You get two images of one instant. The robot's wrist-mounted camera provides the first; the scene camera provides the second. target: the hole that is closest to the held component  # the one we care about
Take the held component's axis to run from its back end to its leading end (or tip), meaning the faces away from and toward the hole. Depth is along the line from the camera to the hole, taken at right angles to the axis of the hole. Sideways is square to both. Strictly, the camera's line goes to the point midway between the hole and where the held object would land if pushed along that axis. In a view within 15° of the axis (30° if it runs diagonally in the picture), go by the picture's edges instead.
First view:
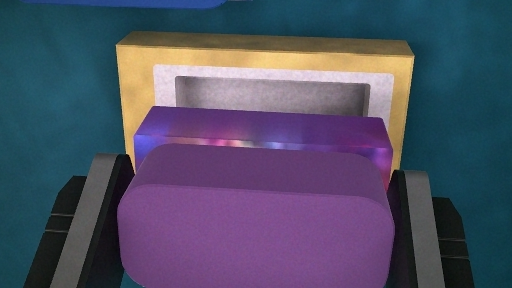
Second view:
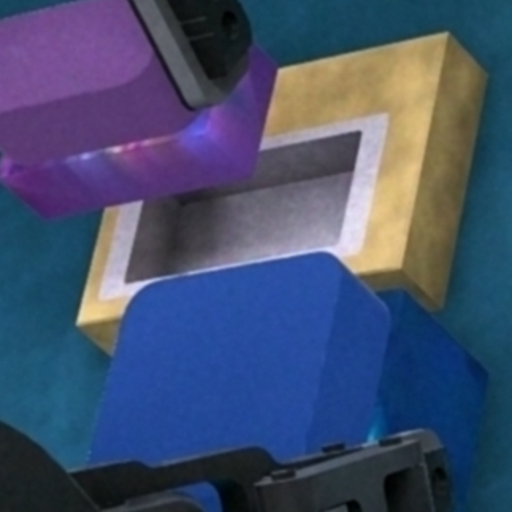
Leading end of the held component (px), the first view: (264, 164)
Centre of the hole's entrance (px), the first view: (270, 126)
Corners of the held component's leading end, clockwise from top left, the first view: (150, 105), (384, 117), (370, 219), (155, 206)
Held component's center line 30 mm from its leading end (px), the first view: (256, 223)
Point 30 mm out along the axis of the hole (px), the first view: (262, 167)
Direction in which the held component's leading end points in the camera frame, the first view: [0.07, -0.42, 0.91]
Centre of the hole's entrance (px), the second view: (241, 208)
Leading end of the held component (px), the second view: (159, 143)
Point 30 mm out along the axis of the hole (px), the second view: (171, 140)
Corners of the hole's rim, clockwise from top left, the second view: (149, 173), (363, 129), (338, 245), (122, 284)
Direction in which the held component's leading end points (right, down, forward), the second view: [0.57, 0.49, 0.66]
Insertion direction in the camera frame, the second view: [0.56, 0.49, 0.67]
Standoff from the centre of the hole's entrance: 33.2 mm
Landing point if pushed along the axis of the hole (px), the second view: (237, 218)
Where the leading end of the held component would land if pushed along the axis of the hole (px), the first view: (272, 118)

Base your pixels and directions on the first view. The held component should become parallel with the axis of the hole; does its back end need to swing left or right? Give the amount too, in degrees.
Left, 1.1 deg

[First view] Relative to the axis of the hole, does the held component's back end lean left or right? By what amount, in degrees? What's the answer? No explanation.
Right, 1.1 deg

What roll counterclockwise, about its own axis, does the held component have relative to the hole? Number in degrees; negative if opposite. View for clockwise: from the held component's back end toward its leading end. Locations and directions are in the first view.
-0.8

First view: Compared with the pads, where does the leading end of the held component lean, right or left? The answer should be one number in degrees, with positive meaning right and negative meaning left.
0.1

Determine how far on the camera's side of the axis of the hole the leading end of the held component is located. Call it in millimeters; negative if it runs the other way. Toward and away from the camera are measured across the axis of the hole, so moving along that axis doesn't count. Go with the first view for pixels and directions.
2.8

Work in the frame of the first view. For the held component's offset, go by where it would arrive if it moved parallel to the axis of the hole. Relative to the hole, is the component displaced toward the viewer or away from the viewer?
Toward the viewer

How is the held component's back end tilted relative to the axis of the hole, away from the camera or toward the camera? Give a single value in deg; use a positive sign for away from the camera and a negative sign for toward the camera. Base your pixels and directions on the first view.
-0.4
